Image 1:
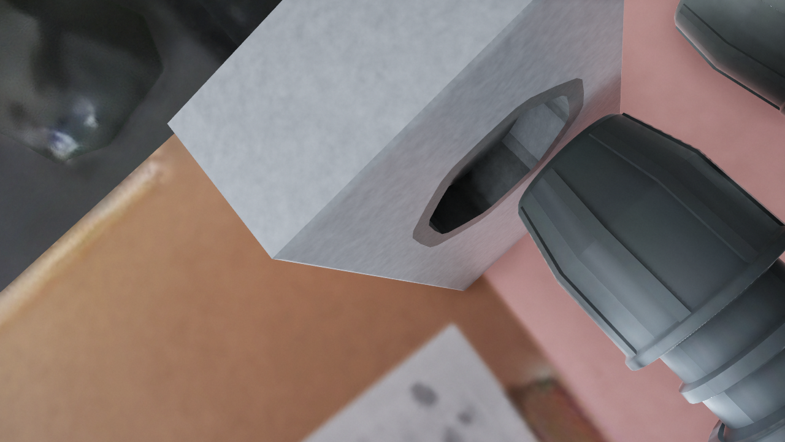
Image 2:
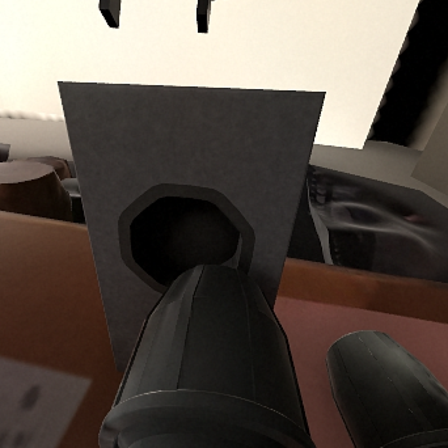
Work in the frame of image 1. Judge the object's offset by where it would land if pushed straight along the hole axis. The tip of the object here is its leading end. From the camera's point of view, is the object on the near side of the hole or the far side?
The far side.

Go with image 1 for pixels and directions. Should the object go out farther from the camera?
No

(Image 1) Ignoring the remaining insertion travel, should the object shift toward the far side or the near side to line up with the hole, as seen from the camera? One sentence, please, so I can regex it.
It should shift toward the near side.

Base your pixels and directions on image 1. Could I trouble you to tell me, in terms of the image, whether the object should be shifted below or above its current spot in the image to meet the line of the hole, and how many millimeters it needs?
Below, 11.6 mm

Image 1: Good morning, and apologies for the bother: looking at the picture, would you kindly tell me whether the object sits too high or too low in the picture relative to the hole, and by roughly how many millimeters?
Too high, by 11.6 mm

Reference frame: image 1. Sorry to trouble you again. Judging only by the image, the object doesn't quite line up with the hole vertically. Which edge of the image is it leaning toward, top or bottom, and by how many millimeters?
Top, 11.6 mm
